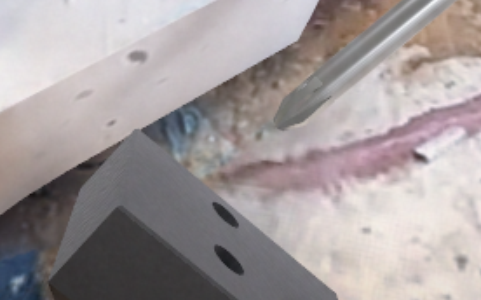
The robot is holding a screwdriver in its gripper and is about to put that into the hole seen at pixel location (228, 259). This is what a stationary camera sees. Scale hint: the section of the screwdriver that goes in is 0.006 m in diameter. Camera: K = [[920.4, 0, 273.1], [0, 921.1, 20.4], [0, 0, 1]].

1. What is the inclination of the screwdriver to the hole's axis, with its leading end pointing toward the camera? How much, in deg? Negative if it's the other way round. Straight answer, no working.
+13

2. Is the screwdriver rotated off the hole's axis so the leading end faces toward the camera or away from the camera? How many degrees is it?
toward, 13 deg

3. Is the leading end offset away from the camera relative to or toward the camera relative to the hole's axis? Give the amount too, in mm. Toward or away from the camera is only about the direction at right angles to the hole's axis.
away, 4 mm

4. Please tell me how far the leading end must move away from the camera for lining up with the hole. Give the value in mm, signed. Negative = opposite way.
-4

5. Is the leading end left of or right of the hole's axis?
left

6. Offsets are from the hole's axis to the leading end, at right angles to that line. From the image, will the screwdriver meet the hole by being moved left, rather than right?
No

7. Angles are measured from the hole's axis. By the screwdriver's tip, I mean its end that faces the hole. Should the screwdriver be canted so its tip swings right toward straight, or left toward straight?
Right

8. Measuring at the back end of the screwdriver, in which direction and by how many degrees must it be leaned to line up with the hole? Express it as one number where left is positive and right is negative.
+7°

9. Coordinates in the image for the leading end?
(276, 126)

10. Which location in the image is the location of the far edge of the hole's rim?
(232, 254)

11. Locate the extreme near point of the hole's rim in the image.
(225, 264)

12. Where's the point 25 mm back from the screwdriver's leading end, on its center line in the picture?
(391, 31)

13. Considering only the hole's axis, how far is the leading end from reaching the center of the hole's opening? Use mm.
20 mm

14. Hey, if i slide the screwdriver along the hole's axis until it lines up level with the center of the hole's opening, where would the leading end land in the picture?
(193, 215)

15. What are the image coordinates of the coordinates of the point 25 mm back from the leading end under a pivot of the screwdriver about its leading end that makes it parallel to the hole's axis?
(380, 14)
